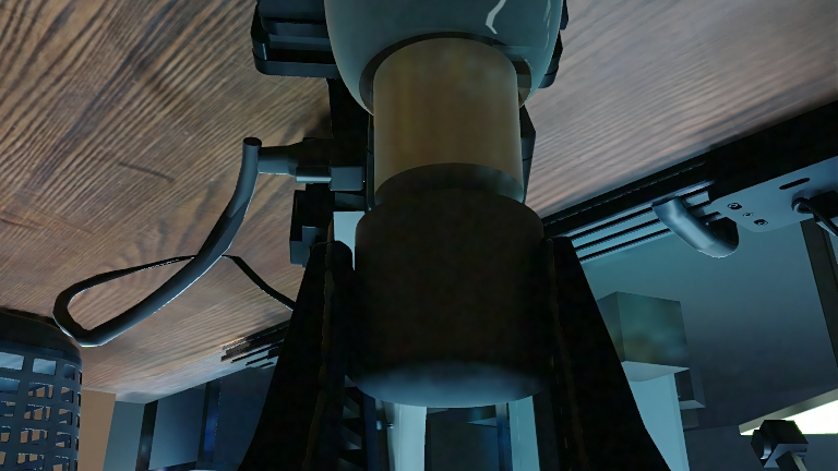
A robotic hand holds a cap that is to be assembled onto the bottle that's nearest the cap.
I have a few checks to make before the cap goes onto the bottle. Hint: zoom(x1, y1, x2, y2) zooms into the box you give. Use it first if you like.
zoom(320, 161, 630, 471)
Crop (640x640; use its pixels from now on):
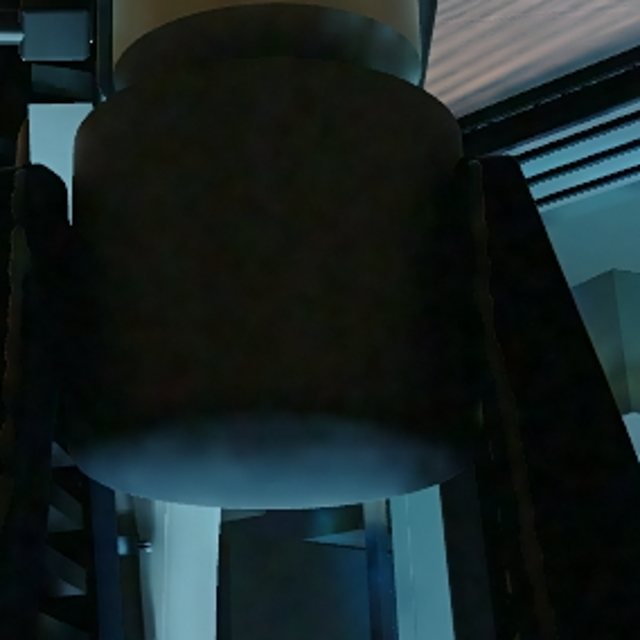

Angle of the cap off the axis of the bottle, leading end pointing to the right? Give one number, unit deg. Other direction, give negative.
0.4

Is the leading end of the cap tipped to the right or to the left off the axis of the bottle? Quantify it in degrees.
right, 0.4 degrees

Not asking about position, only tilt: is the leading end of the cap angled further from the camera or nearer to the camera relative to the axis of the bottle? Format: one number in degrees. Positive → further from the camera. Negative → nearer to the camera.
2.7

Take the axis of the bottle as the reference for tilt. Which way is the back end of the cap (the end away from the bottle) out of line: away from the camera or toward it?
Toward it
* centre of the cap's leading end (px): (266, 154)
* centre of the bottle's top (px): (267, 89)
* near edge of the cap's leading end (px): (263, 57)
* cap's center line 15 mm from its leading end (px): (270, 325)
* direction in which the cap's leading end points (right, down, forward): [0.00, -0.90, 0.44]
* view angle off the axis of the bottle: 63.8 degrees
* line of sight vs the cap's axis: 63.7 degrees
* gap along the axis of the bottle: 0.0058 m
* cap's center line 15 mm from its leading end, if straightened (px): (272, 327)
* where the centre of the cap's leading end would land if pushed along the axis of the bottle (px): (264, 91)
